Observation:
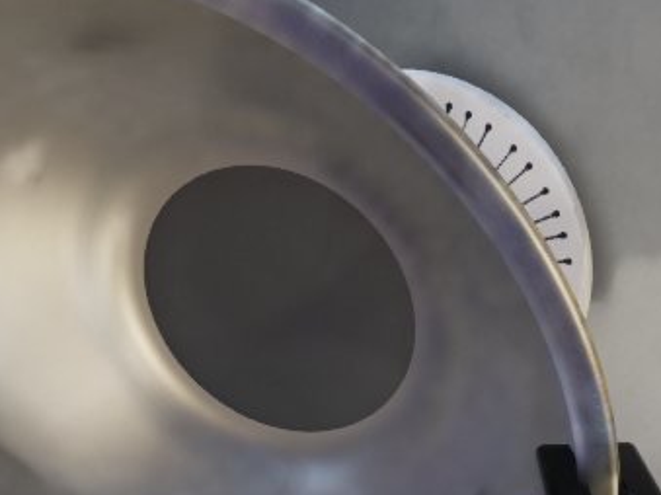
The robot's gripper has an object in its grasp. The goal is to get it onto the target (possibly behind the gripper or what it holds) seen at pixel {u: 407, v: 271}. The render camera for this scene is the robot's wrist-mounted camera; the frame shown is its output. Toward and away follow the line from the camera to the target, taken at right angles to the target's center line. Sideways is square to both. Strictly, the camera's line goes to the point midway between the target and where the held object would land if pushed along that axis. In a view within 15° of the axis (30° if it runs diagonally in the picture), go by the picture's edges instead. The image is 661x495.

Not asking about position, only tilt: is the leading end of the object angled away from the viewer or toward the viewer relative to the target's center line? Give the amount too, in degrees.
4° away
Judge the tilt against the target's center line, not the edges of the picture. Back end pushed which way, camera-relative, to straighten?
Away from the camera.
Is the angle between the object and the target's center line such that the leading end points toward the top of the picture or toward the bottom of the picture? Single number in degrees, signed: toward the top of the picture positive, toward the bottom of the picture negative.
8
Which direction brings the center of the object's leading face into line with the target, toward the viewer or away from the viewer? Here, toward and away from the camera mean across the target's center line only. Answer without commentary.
Toward
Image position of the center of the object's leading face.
(278, 310)
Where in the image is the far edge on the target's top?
(291, 350)
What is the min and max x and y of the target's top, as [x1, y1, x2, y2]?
[250, 72, 586, 430]
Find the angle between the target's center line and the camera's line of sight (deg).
30
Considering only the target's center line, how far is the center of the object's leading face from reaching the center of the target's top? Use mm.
22.4 mm
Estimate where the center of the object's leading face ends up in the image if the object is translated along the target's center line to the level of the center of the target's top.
(317, 284)
